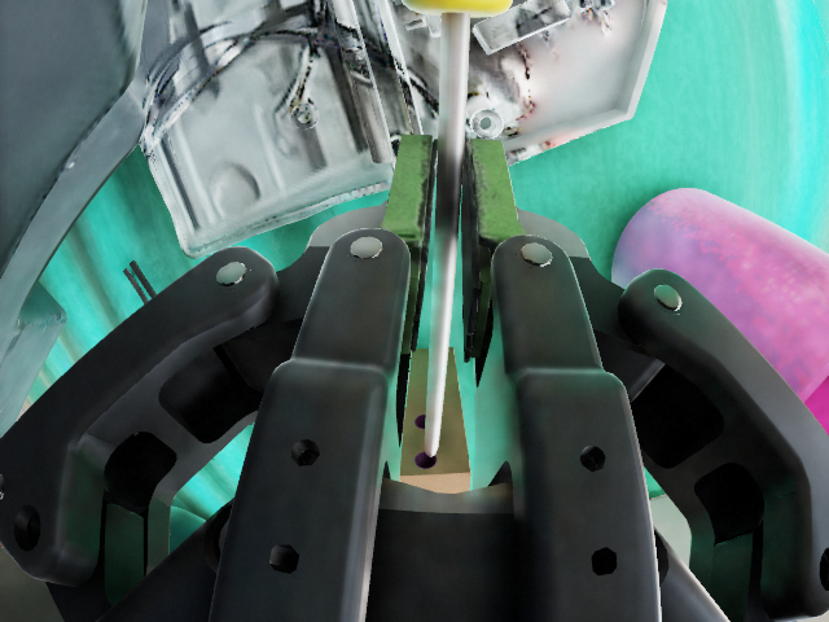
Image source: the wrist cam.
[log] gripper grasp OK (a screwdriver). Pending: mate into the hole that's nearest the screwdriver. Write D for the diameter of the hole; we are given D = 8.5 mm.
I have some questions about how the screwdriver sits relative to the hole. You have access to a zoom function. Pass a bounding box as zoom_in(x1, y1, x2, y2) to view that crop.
zoom_in(360, 380, 490, 510)
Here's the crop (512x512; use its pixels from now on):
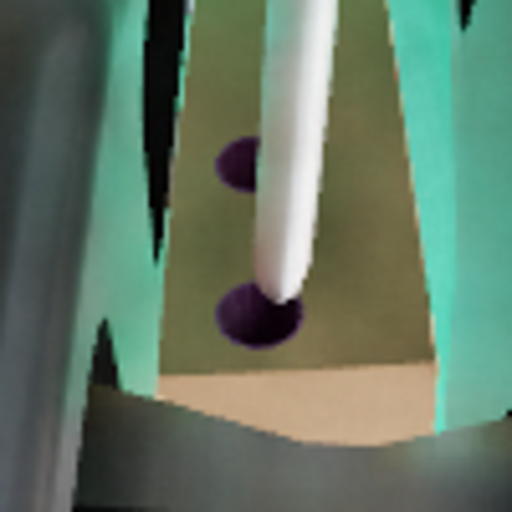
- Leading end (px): [278, 298]
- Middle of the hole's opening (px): [260, 314]
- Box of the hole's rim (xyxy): [220, 284, 300, 345]
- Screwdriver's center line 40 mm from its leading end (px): [299, 61]
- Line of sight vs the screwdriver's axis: 31°
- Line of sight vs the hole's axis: 38°
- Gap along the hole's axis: 2.7 mm
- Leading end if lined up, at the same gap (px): [259, 299]
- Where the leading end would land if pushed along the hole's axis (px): [278, 314]
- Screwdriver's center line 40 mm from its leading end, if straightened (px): [262, 20]
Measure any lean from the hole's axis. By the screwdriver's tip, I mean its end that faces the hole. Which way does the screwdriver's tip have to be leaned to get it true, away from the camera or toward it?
Toward
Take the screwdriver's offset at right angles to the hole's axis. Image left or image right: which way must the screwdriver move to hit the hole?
Image left
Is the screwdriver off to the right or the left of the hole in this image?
The right
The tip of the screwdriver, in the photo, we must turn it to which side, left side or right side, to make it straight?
right
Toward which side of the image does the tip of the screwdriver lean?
Left
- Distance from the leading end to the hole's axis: 2.0 mm
